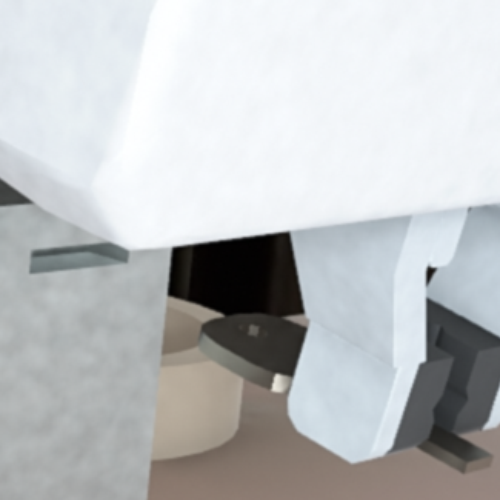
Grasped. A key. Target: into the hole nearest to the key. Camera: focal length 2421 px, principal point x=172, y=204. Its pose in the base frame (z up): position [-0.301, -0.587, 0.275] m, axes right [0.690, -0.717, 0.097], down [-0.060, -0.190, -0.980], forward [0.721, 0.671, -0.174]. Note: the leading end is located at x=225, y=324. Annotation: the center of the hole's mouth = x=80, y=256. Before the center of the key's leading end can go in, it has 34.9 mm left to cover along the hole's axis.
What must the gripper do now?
Swing the key's tail end 10 degrees toward the top of the picture and 5 degrees toward the viewer, pivoting on its leading end. Shift the key 3.9 mm toward the top of the picture and 1.7 mm toward the viewer. Then push it straight in.

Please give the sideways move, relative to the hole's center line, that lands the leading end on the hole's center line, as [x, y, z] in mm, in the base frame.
[-0.5, 0.0, 4.2]

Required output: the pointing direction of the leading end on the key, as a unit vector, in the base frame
[-0.03, 0.98, 0.19]

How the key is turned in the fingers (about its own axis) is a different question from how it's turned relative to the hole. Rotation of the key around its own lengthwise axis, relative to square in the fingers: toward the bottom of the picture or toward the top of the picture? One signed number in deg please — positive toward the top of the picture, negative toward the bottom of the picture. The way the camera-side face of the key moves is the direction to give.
0

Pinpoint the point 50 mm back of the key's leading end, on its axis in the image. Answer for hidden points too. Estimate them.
x=458, y=453

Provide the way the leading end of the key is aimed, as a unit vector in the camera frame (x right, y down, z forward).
[-0.71, -0.37, 0.60]

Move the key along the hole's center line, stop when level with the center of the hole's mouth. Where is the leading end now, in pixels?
x=80, y=280
